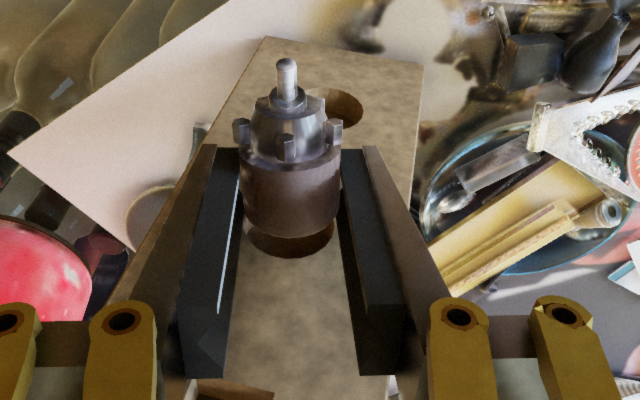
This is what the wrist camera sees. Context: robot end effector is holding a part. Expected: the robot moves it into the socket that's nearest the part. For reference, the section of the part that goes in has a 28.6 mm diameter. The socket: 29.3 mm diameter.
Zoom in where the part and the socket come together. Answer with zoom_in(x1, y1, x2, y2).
zoom_in(120, 0, 450, 330)
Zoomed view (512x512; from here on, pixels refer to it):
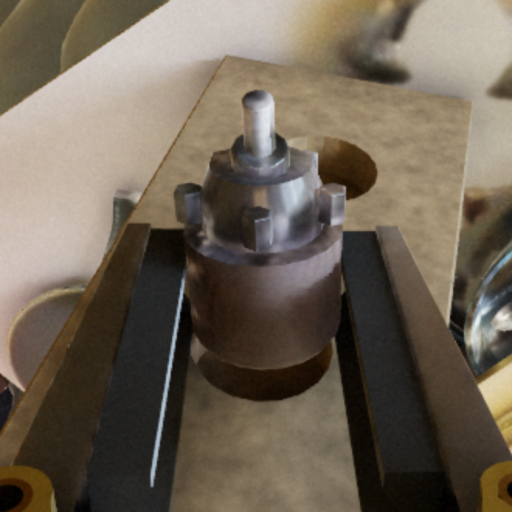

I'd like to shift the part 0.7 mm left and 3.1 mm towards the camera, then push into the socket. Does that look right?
No. That move goes the wrong way. Swing the part's tail end 5° right and 12° towards the camera, pivoting on its leading end. Move the part 0.7 mm left and 3.1 mm away from the camera. Then push it straight in.

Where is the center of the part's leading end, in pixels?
(266, 329)

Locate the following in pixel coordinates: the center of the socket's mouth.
(262, 344)

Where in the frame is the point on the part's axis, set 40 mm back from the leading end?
(260, 137)

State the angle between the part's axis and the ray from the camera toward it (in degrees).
55°

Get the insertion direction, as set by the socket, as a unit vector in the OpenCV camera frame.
[-0.09, 0.69, 0.72]

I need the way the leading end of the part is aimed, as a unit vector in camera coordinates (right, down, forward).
[0.00, 0.83, 0.56]

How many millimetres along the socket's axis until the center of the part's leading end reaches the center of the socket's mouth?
8.3 mm

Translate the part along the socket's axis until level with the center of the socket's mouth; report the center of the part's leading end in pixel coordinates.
(264, 356)

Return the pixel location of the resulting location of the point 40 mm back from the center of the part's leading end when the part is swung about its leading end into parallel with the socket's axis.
(279, 162)

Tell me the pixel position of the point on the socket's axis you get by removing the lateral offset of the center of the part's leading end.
(264, 317)

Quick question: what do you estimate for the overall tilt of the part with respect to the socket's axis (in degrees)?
13°

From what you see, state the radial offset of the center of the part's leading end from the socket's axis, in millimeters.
3.2 mm
